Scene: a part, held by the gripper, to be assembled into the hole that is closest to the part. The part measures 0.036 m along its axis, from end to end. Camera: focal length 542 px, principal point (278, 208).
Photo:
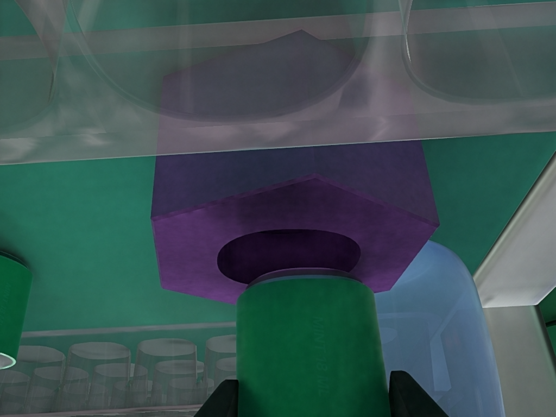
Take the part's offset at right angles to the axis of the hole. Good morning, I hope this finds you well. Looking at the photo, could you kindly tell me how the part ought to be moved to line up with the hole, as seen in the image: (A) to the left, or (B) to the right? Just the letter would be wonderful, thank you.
A
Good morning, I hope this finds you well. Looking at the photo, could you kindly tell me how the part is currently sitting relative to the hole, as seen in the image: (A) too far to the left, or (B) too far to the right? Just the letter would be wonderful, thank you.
B
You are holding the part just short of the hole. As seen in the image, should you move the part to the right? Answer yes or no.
No
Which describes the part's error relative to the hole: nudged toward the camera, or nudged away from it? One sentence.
It's nudged away from the camera.
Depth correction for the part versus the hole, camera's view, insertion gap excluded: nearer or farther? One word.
nearer
